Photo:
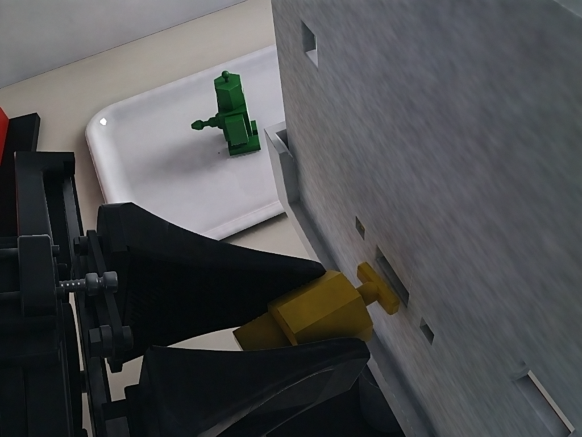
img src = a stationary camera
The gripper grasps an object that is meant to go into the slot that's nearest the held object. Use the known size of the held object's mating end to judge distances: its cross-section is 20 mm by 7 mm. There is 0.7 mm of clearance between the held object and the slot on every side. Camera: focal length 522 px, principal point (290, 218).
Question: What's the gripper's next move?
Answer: Tilt the object's back end 7 deg toward the top of the picture and 6 deg further from the camera, pivoting on its leading end. Move the object 2.0 mm toward the top of the picture and 3.3 mm nearer to the camera. Then push it straight in.
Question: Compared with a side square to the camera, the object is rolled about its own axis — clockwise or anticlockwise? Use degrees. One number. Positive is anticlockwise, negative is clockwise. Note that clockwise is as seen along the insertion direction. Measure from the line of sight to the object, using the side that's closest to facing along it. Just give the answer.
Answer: 25
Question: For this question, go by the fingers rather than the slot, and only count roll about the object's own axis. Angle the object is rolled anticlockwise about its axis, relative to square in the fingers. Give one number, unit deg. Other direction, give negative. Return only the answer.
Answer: -1
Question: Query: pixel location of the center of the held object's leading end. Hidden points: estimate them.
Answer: (382, 284)
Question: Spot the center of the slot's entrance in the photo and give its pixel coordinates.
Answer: (390, 275)
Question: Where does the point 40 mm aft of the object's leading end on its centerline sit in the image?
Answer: (283, 342)
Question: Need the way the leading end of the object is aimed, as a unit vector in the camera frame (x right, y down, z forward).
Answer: [0.86, -0.43, 0.30]
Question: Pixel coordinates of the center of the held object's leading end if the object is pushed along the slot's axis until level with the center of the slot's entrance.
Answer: (390, 281)
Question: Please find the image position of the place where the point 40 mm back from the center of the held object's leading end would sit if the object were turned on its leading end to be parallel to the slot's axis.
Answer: (275, 328)
